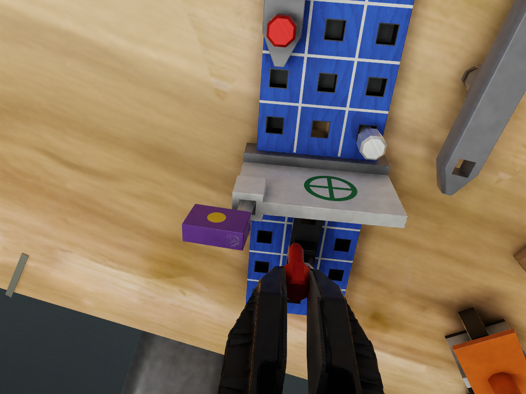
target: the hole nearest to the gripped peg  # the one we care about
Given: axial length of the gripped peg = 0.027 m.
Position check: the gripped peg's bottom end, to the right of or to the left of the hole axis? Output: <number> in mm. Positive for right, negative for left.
-6.6

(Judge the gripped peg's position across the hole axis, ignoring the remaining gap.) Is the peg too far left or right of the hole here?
left

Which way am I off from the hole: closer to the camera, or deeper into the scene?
Closer to the camera.

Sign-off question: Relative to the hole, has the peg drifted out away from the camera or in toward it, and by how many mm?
In toward the camera, 5.2 mm
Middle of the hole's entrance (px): (309, 218)
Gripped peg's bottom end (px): (295, 246)
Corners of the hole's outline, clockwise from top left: (302, 210), (317, 212), (315, 225), (300, 223)
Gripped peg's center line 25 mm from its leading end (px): (296, 288)
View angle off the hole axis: 32.4°
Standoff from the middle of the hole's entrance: 31.0 mm
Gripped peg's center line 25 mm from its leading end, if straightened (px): (295, 285)
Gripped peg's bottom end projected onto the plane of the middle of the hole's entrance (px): (295, 209)
